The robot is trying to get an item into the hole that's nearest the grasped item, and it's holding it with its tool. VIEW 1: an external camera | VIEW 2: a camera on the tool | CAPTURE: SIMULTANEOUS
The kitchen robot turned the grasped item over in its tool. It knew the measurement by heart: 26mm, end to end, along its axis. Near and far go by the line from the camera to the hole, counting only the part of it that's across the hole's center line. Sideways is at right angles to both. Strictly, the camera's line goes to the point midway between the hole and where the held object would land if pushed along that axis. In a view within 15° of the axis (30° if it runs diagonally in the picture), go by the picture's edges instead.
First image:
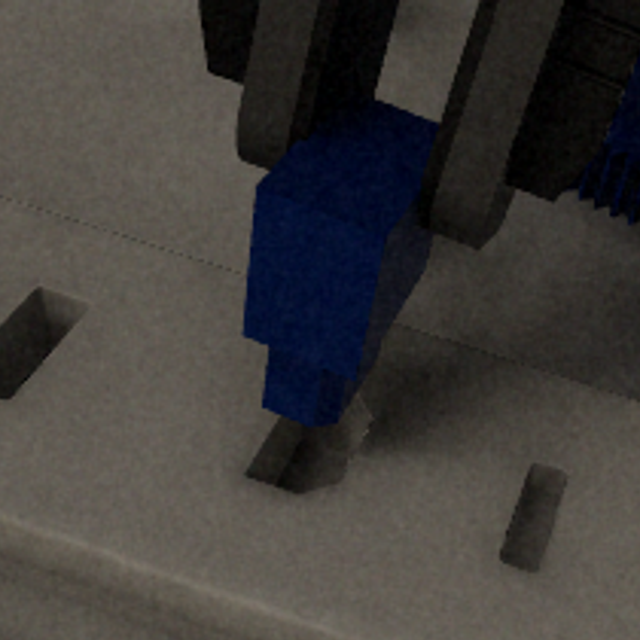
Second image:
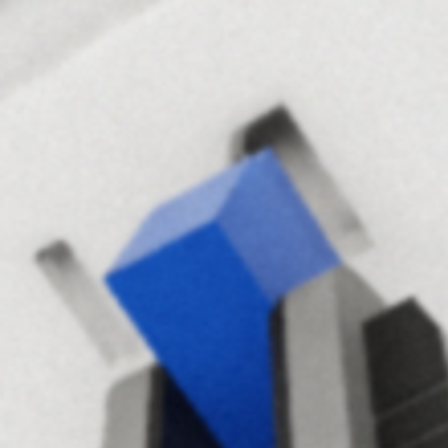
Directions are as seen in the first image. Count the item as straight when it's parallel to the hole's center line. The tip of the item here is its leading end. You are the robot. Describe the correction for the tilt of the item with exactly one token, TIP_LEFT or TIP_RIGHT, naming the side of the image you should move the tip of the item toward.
TIP_RIGHT

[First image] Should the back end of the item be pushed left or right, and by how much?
Left, 3.9°
